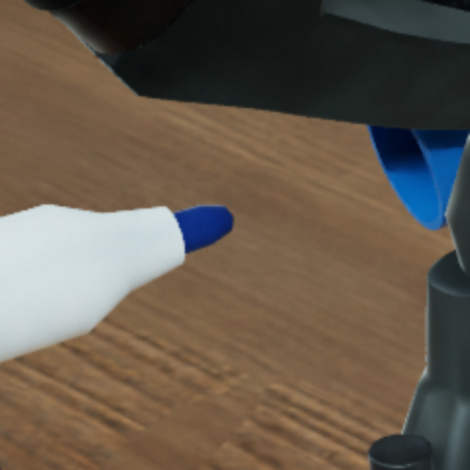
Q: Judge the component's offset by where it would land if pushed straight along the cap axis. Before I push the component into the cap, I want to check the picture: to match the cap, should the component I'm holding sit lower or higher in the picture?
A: lower
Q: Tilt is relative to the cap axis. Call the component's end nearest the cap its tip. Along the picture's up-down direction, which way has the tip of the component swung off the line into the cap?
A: Downward
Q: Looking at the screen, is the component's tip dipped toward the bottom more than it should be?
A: Yes
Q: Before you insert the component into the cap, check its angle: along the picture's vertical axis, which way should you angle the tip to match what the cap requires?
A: Up
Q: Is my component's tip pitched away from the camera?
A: Yes.
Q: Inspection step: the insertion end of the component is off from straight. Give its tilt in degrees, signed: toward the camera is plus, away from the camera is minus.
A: -5°
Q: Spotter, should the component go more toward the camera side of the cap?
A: Yes
